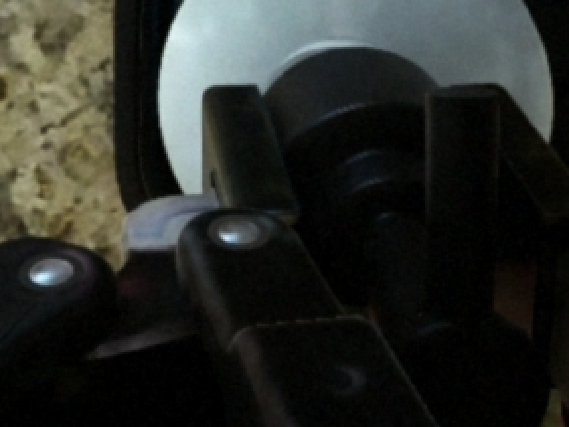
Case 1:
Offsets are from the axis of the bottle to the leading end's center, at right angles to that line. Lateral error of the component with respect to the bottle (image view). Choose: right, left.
Right
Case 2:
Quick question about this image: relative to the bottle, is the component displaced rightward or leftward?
It's displaced rightward.
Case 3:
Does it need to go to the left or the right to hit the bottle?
left
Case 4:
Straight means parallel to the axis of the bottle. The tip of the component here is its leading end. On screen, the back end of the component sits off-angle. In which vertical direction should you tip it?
Up
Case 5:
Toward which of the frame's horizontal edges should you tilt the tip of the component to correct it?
Toward the bottom edge
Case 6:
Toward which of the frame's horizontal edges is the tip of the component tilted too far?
Toward the top edge
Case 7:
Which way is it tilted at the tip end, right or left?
left
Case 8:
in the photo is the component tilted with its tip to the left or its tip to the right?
left
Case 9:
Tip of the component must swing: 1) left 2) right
2
